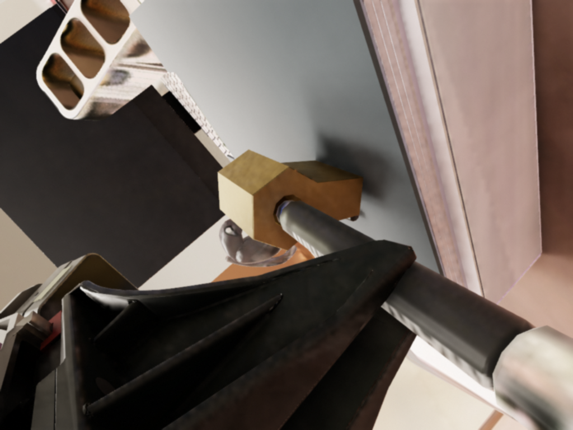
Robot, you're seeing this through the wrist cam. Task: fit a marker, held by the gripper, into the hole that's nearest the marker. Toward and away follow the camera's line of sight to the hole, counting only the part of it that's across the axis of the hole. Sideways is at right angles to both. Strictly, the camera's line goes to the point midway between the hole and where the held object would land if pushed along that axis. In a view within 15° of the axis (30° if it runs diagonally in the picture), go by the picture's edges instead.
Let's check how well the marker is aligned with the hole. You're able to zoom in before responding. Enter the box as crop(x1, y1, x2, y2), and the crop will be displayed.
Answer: crop(220, 140, 360, 280)
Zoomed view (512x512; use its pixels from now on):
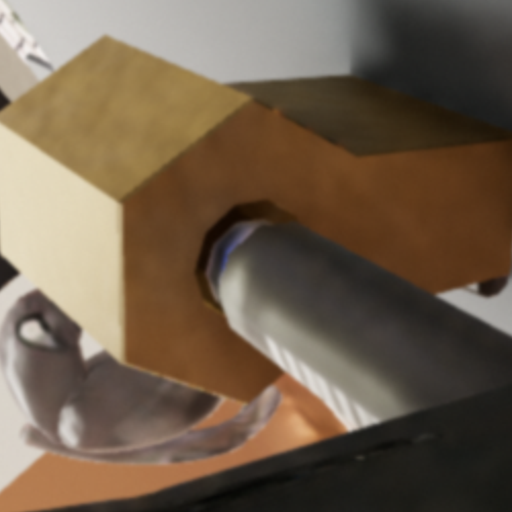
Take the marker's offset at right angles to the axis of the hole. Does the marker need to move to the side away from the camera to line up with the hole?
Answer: Yes
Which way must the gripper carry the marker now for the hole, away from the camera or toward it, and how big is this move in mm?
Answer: Away from the camera, 2.9 mm.
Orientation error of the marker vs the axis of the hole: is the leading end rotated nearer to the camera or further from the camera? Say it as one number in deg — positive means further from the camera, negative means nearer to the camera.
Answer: 9
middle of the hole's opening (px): (251, 260)
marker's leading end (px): (247, 264)
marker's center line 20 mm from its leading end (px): (319, 310)
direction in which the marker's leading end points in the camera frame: [-0.40, -0.27, 0.88]
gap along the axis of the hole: 3.6 mm
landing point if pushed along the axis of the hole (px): (233, 254)
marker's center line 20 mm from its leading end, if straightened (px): (337, 321)
